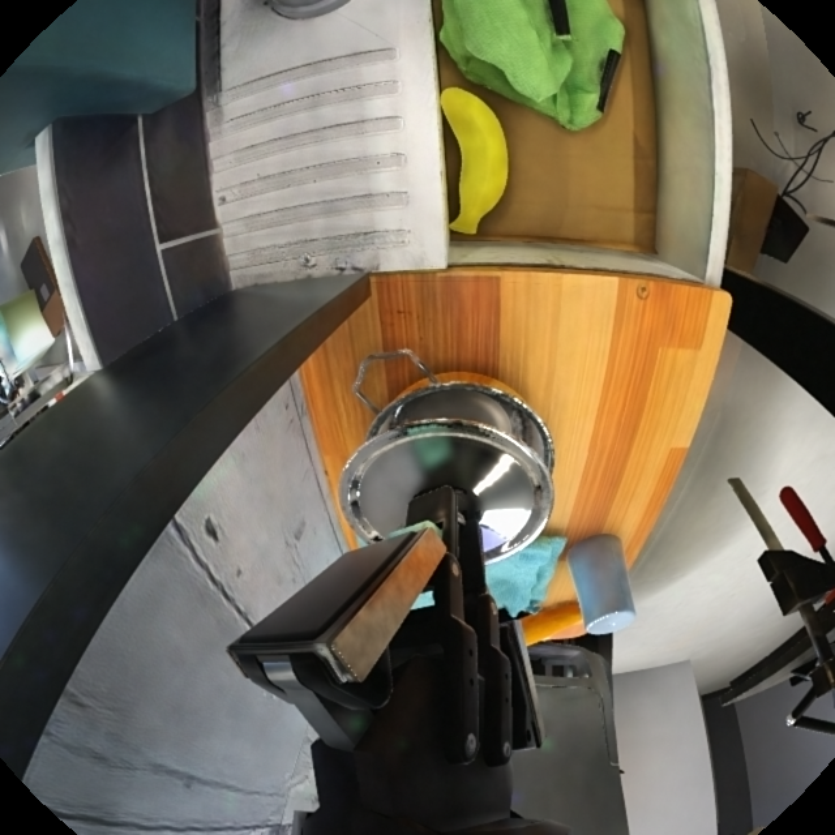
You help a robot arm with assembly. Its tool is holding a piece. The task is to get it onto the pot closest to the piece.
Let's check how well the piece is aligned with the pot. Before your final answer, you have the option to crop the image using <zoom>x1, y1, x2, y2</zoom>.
<zoom>230, 320, 640, 730</zoom>
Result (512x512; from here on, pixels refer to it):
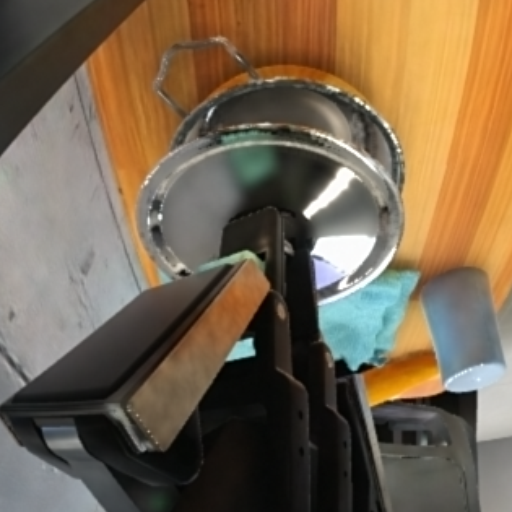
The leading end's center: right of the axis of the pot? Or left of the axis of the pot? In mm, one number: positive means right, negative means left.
-5.2
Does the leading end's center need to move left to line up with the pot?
No
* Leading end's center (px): (269, 231)
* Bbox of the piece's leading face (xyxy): [155, 138, 384, 297]
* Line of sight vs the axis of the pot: 41°
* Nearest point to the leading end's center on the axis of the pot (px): (283, 232)
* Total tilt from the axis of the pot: 1°
